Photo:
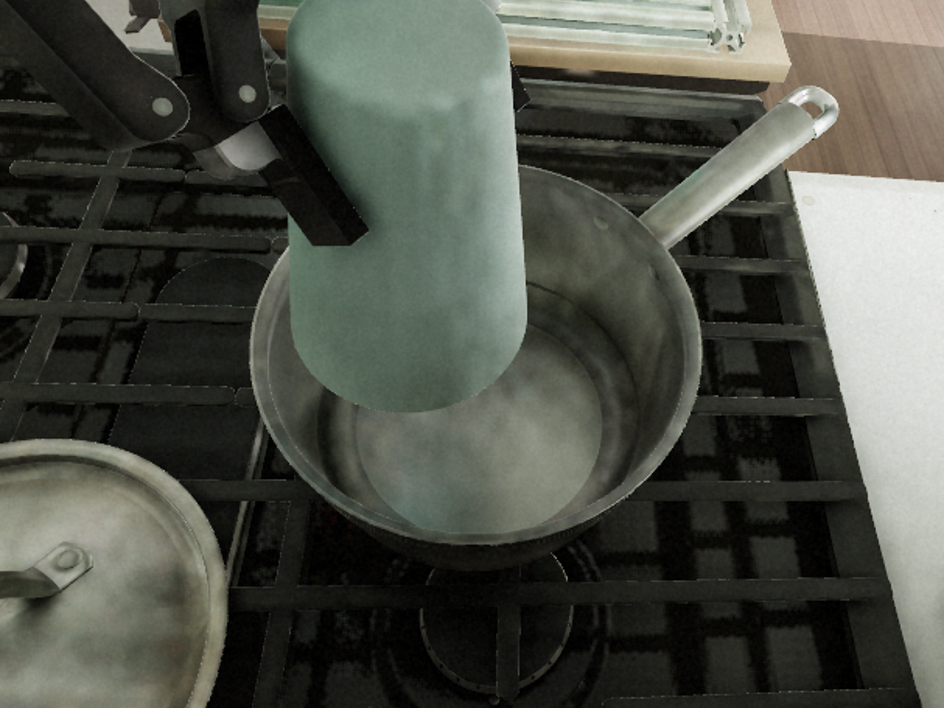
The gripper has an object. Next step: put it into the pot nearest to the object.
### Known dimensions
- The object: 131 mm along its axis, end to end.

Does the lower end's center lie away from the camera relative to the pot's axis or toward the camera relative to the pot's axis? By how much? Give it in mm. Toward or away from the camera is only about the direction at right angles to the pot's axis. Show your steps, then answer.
Lower end at (412, 309), pot at (486, 323)
Gap along the axis ≈ 32.1 mm
Pushed straight in, it lands at (416, 351)
Its miss has a component of 24.9 px toward the camera
Scale that way ≈ 1.99 px/mm
Offset = 24.9 / 1.99 = 12.5 mm
=> 12.5 mm toward
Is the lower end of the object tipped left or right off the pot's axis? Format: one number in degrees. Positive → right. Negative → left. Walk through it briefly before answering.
Lower end at (412, 309)
50 mm back along its center line: (408, 229)
If it were straight, that would be at (403, 227)
The difference has a component of 4.7 px right
At about 3.04 px/mm, that's 4.7 / 3.04 = 1.5 mm
Its top leans asin(1.5 / 50) = 2° that way, so its lower end points left
=> -2
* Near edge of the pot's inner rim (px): (499, 537)
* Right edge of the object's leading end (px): (526, 306)
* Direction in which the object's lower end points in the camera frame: [-0.17, 0.58, 0.80]
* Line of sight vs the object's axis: 33°
